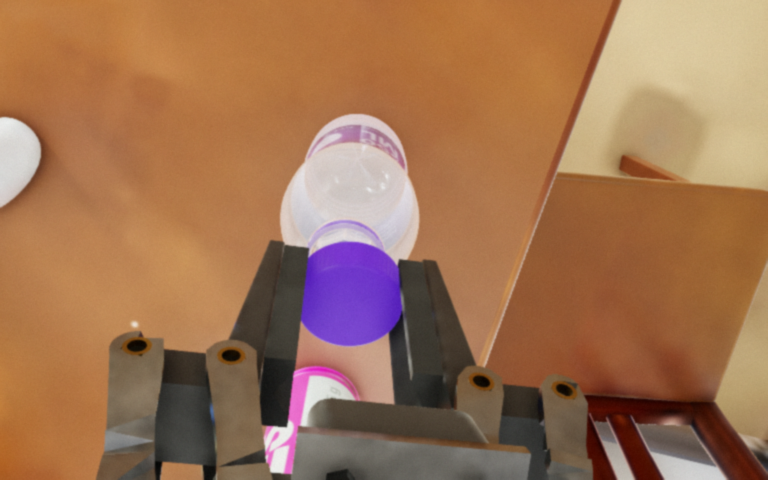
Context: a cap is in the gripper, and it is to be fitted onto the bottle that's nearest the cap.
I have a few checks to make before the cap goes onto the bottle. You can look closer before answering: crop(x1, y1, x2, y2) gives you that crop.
crop(220, 180, 440, 400)
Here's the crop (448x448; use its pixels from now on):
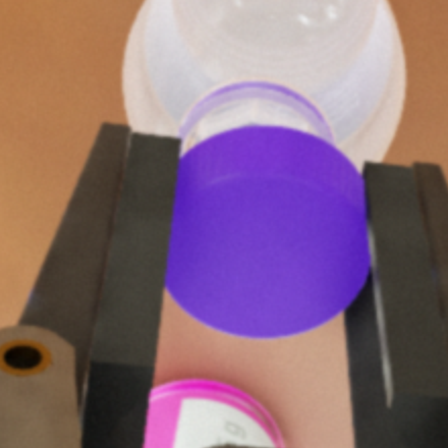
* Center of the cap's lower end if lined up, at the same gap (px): x=242, y=262
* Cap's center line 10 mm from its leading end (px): x=263, y=253
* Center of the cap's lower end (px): x=264, y=213
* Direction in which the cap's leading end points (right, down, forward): [-0.03, -0.54, 0.84]
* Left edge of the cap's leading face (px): x=157, y=204
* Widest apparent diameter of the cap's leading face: 213 px
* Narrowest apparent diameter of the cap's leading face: 170 px
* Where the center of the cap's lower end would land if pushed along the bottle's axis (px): x=271, y=143
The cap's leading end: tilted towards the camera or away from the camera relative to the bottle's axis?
Towards
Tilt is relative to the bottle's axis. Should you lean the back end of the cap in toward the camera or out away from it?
toward
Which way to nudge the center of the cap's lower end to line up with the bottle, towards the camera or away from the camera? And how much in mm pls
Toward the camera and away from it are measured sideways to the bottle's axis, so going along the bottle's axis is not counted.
Away, 8.6 mm
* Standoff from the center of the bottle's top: 33.6 mm
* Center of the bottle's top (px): x=251, y=186
